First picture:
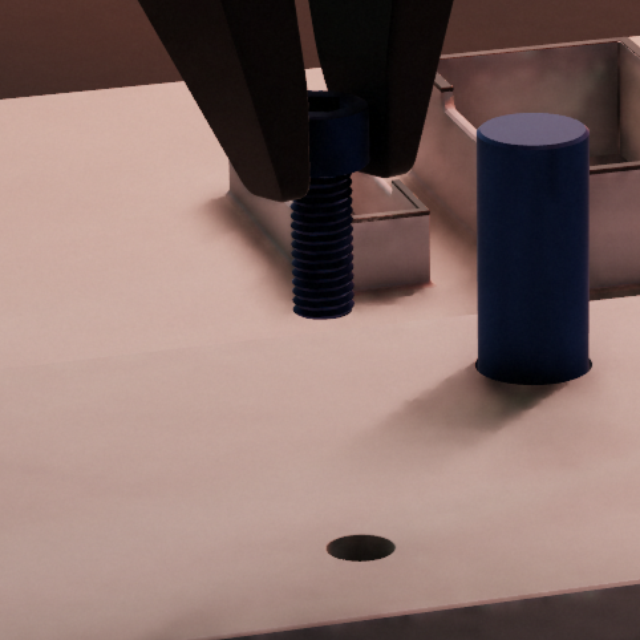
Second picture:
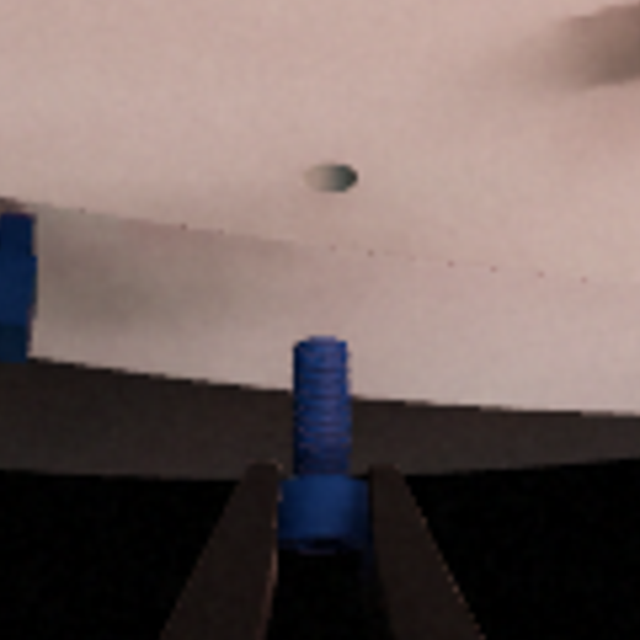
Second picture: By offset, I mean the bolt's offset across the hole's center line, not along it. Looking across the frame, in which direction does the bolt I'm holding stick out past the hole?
To the left.

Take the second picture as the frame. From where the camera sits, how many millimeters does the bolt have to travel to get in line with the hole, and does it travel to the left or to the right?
1.6 mm, to the right

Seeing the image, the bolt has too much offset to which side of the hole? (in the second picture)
The left

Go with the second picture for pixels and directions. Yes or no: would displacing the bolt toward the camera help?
No
